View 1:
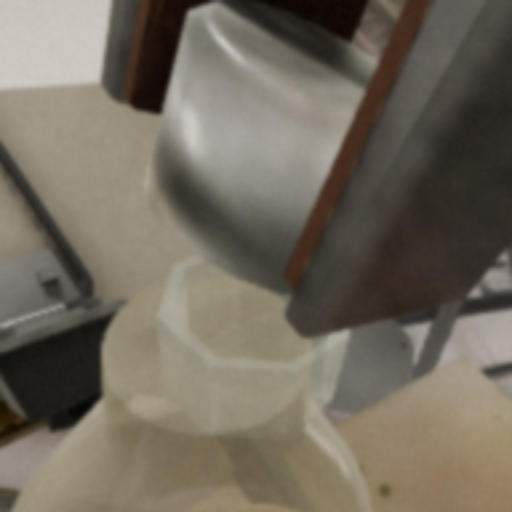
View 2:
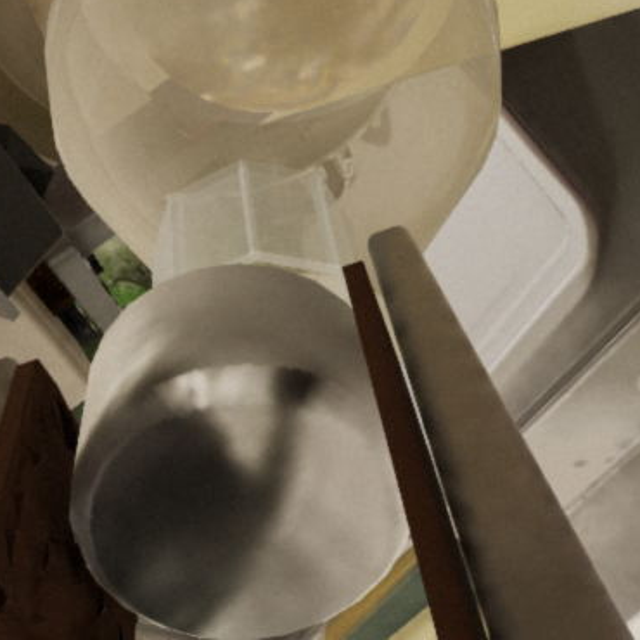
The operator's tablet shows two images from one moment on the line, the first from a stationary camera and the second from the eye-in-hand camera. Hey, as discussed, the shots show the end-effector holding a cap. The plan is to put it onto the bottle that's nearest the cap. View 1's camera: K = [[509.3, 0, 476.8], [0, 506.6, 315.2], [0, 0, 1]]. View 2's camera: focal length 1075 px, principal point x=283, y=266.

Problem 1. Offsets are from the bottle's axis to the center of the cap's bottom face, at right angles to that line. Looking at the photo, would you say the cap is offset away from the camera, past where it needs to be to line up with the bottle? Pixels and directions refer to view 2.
No
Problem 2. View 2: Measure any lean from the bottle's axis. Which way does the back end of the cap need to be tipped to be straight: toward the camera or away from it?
The back end needs to be tipped away from the camera.
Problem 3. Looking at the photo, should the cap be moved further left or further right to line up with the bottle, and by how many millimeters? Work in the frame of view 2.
Further right, 3.5 mm
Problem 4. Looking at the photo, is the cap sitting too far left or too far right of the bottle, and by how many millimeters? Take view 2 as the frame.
Too far left, 3.5 mm
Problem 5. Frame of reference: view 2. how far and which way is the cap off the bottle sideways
3.5 mm left
